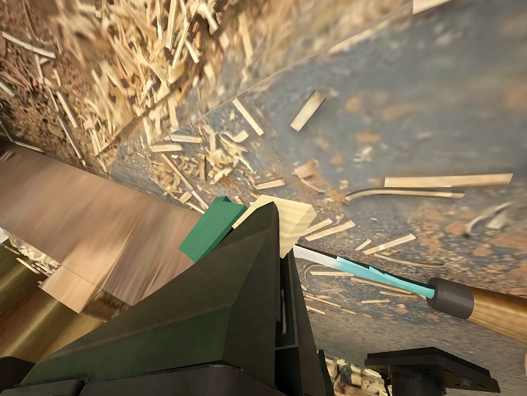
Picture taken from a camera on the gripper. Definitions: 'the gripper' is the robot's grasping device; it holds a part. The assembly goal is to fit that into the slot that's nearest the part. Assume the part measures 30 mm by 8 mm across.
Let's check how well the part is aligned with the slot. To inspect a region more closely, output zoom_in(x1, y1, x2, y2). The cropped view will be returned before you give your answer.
zoom_in(220, 190, 350, 320)
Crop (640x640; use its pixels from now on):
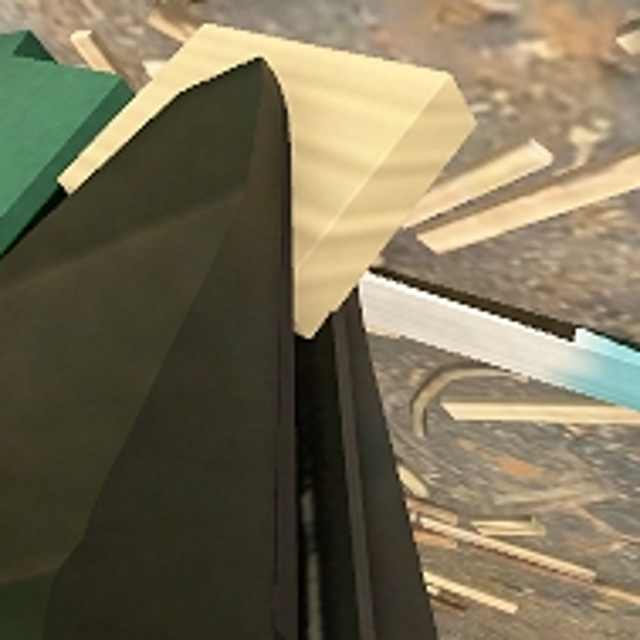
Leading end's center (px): (149,117)
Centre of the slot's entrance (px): (62,218)
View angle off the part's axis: 35.0°
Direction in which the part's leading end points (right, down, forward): [-0.59, -0.13, 0.79]
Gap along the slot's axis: 22.9 mm
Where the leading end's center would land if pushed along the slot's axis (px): (60,97)
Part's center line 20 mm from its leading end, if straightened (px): (247,139)

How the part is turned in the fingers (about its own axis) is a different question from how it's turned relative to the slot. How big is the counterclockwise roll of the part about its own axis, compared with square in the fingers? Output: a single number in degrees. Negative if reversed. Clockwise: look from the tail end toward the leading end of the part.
-0.2

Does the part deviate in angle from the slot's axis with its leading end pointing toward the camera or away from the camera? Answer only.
Away

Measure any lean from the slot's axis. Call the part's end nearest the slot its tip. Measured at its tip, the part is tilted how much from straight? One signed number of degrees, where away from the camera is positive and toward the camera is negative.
+2.3°

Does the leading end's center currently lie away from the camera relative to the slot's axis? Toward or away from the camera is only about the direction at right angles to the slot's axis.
No

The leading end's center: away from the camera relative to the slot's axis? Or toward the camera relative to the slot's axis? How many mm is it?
7.4 mm toward

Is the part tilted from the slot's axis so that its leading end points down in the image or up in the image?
Up

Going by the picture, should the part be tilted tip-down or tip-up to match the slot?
tip-down
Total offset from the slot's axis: 19.1 mm
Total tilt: 5.0°
